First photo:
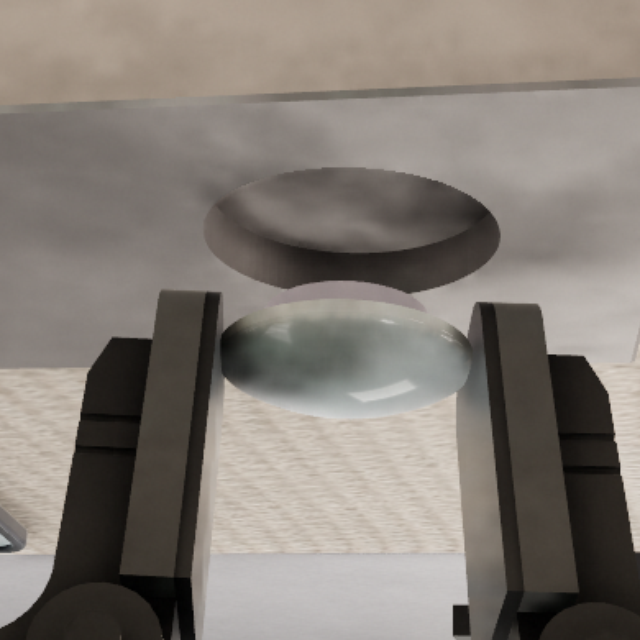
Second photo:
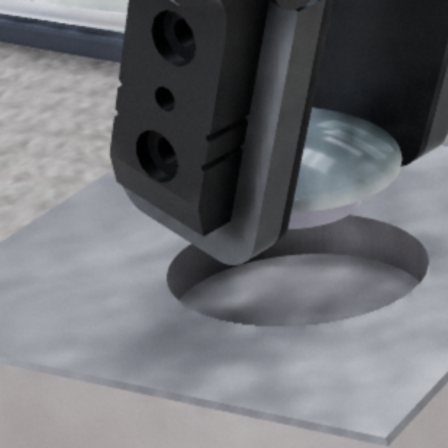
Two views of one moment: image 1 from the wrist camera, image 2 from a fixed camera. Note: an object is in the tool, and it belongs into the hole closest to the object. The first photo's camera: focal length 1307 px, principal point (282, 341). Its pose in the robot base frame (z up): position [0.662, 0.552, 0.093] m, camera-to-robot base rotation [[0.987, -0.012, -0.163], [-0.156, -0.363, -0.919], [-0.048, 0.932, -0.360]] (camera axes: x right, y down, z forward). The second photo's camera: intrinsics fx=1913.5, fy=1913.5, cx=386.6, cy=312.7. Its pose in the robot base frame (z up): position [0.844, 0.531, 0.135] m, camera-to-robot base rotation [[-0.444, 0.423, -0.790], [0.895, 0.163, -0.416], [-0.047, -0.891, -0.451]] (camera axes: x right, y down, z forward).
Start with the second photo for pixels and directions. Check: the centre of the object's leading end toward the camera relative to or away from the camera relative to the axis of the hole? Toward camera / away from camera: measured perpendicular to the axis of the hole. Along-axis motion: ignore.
away
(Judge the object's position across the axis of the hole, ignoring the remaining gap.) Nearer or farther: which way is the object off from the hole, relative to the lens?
Farther
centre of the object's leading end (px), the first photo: (345, 318)
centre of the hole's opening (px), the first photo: (350, 239)
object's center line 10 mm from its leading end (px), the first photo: (343, 398)
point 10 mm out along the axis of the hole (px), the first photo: (348, 317)
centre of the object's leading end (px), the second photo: (289, 197)
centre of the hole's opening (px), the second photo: (298, 266)
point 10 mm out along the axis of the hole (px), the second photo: (292, 197)
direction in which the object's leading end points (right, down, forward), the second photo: [0.00, 0.88, 0.48]
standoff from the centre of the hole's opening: 10 mm
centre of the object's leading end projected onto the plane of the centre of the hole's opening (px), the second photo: (294, 264)
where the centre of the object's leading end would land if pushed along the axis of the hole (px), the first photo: (348, 242)
